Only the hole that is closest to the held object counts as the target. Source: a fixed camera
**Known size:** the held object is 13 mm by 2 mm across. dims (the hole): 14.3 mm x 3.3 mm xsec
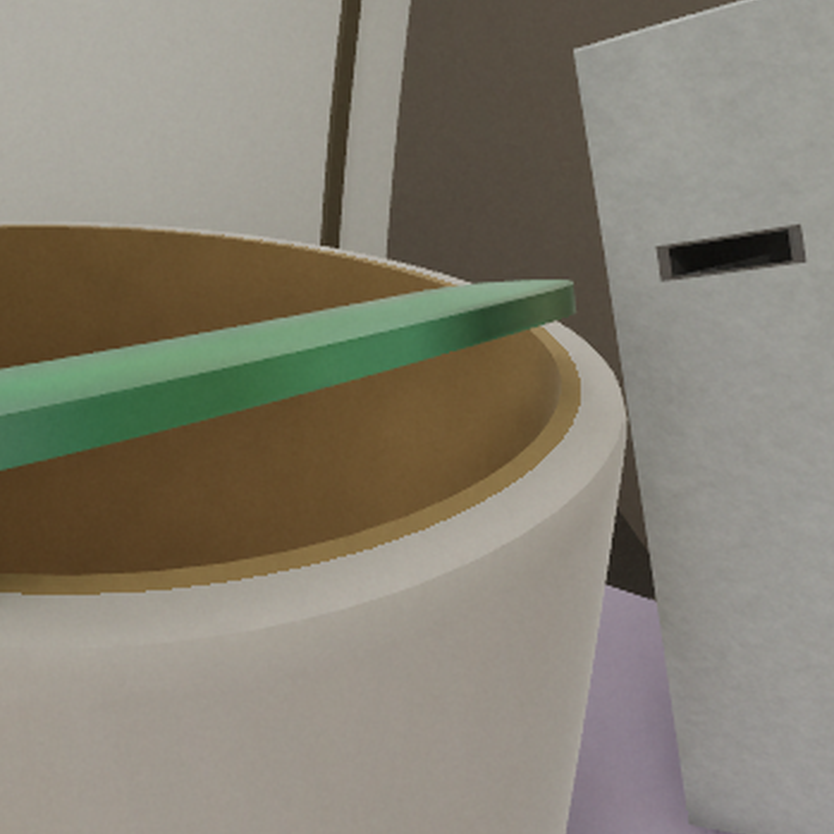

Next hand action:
Turn the held object 4.3 degrees counterclockwise, as seen from its back end. Then guide it straight in.
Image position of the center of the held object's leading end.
[530, 293]
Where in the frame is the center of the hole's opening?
[728, 254]
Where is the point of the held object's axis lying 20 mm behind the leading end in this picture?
[323, 342]
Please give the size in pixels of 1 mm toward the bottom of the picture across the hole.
9.3
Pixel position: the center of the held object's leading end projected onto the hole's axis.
[535, 294]
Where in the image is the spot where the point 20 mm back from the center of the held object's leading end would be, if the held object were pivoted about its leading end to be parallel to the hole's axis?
[319, 333]
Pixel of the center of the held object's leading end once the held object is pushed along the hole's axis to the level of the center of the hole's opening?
[724, 253]
